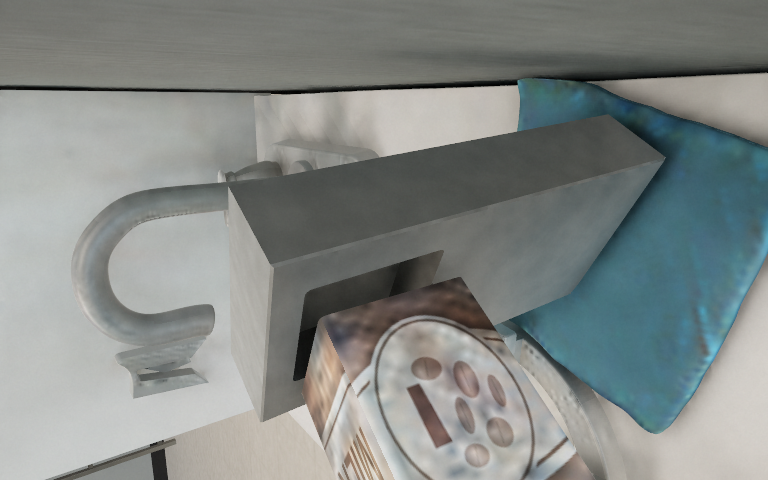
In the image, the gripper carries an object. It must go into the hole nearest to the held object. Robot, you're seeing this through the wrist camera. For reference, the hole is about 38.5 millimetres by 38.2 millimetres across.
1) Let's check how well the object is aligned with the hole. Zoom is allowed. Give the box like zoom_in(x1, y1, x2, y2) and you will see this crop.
zoom_in(200, 150, 510, 460)
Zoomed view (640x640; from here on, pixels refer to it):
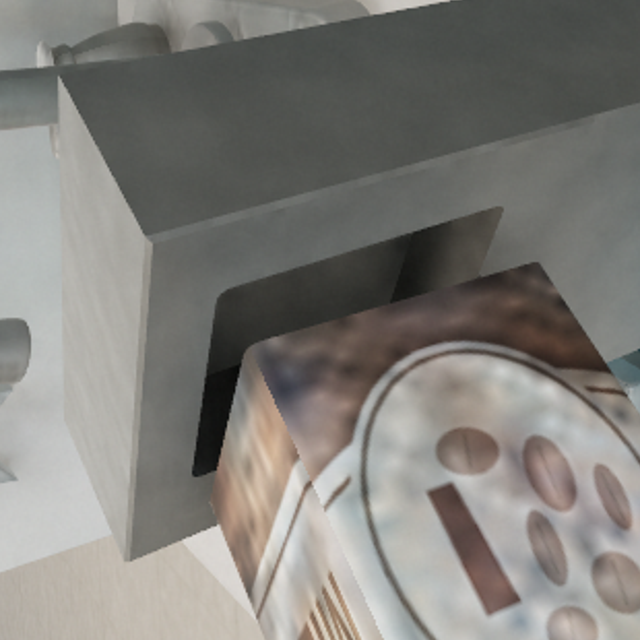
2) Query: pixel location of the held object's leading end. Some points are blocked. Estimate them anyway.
[369, 388]
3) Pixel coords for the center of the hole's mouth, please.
[343, 345]
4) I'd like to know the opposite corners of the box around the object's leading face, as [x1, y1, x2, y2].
[208, 259, 543, 506]
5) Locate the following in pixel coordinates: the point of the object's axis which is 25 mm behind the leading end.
[466, 576]
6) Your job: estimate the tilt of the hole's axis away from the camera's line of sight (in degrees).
63 deg
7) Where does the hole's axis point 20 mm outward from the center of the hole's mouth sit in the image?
[426, 477]
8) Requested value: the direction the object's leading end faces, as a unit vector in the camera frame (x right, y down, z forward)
[-0.43, -0.73, 0.52]
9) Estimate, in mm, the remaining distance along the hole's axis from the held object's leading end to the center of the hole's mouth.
6.5 mm
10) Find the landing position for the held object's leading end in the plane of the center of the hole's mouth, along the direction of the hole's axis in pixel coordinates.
[343, 347]
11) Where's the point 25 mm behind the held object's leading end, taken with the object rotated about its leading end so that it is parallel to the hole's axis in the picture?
[480, 565]
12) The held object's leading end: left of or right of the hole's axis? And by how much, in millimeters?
left, 0.1 mm
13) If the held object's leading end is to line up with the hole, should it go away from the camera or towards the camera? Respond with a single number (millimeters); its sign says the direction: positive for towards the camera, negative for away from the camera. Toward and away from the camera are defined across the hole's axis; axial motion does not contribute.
0.3
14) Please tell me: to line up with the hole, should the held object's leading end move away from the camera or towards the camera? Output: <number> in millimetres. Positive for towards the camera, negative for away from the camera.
0.3
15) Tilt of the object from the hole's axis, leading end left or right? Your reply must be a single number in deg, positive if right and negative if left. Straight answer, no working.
4
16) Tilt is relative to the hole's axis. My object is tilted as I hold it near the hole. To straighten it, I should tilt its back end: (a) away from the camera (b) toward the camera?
b
